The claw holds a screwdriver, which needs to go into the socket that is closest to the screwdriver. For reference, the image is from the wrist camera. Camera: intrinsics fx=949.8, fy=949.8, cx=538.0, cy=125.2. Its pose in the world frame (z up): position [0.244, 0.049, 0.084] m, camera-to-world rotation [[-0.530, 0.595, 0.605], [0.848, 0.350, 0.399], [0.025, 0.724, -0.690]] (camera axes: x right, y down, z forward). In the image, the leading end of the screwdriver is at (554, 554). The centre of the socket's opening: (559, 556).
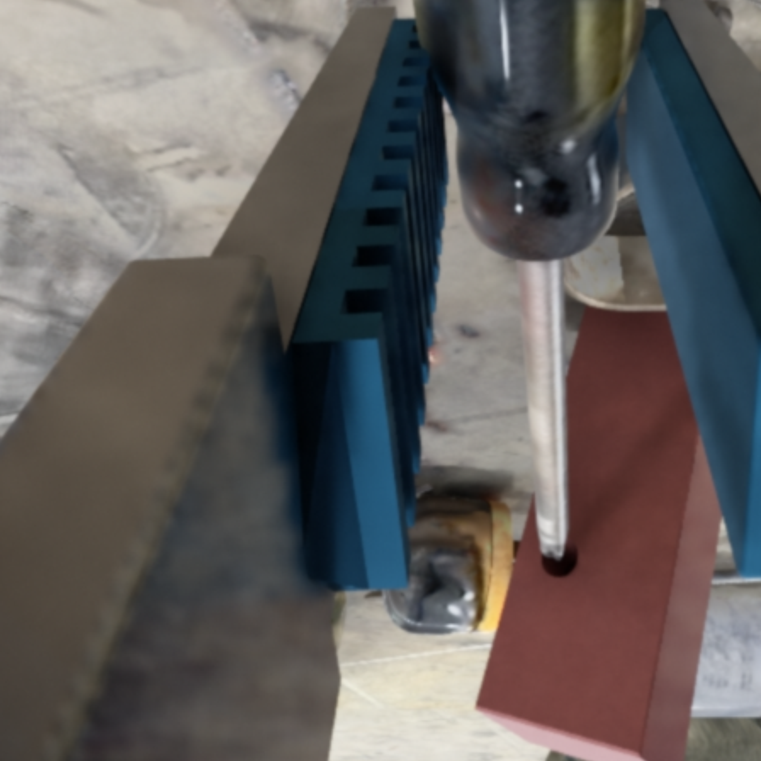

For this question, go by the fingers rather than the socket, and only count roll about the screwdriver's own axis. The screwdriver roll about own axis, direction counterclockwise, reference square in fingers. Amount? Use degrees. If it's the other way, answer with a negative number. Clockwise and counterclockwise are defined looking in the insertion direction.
-18
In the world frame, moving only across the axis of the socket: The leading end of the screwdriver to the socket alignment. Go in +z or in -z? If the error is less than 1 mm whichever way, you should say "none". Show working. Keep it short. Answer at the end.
Move right ≈ 0.3 mm, along [-0.77, 0.63, 0.03]
Move down in the image ≈ -0.3 mm, along [0.02, -0.02, 1.00]
z: 0.3 × 0.03 + -0.3 × 1.0 = -0.3 mm
So: none
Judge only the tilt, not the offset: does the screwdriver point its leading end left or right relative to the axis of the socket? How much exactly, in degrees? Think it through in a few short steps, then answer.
Leading end at (554, 554)
50 mm back along its center line: (549, 425)
If it were straight, that would be at (447, 436)
The difference has a component of 97.6 px right
At about 6.69 px/mm, that's 97.6 / 6.69 = 14.6 mm
Its back end leans asin(14.6 / 50) = 17° that way, so its leading end points left
So: 17° left
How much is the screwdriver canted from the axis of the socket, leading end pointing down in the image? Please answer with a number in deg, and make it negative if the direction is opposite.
1
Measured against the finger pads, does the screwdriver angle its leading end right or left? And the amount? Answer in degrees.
1° right
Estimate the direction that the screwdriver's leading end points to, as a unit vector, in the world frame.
[0.83, 0.55, 0.00]
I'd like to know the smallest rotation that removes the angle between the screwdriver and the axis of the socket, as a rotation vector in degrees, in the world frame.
[0, 0, 17]
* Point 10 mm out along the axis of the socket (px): (542, 537)
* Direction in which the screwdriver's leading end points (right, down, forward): [0.03, 0.69, 0.72]
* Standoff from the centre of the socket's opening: 2.3 mm
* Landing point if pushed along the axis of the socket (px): (558, 558)
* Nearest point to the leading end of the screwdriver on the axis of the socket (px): (555, 552)
